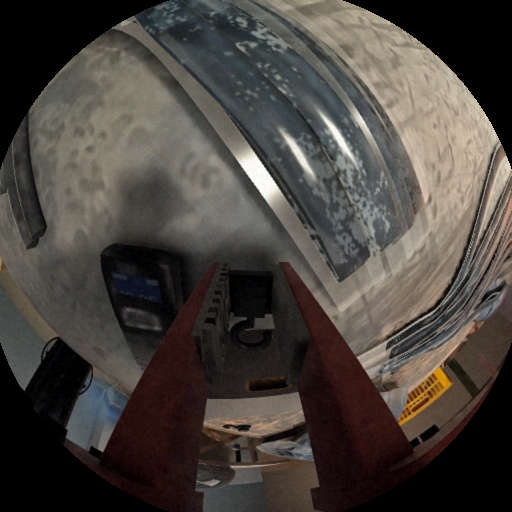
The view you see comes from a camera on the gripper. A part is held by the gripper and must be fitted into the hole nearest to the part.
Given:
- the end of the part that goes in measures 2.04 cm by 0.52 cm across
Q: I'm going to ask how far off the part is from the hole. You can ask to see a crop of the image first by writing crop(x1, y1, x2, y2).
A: crop(130, 260, 300, 430)
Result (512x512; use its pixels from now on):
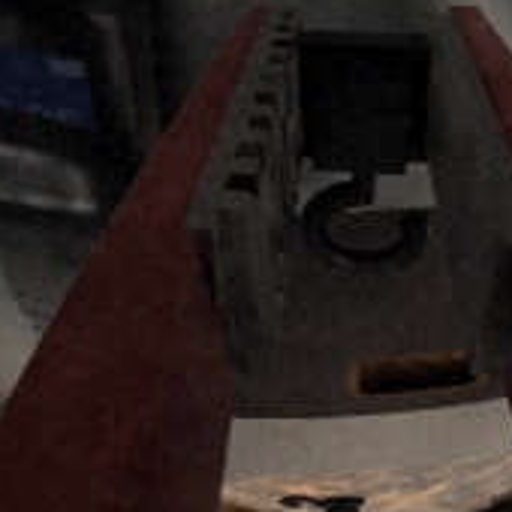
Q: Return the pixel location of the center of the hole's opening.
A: x=417, y=374
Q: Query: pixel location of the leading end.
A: x=364, y=270
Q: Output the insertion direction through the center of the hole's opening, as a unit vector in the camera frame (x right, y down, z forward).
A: [-0.01, 0.92, 0.40]
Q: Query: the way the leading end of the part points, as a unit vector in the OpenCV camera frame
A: [-0.01, 0.93, 0.37]
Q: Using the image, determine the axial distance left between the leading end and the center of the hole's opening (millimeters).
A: 16.5
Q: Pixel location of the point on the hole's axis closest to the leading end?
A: x=423, y=327
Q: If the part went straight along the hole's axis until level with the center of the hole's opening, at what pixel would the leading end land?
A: x=364, y=321
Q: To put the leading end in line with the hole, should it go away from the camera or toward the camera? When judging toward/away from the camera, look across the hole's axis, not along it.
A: toward
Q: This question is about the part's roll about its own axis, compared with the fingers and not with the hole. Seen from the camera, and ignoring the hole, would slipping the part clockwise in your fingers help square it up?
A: No
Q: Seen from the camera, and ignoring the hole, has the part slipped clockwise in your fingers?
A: Yes
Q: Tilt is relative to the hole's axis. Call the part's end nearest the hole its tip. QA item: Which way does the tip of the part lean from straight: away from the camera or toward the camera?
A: The tip leans 2° toward the camera.
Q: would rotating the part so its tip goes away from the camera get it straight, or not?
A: yes
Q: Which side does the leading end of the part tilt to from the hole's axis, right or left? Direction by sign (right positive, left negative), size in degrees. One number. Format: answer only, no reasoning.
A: 0
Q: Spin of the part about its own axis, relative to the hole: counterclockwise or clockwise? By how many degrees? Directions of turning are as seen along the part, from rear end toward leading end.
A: 9° clockwise
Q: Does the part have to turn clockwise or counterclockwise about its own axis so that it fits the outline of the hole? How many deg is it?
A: 9° counterclockwise
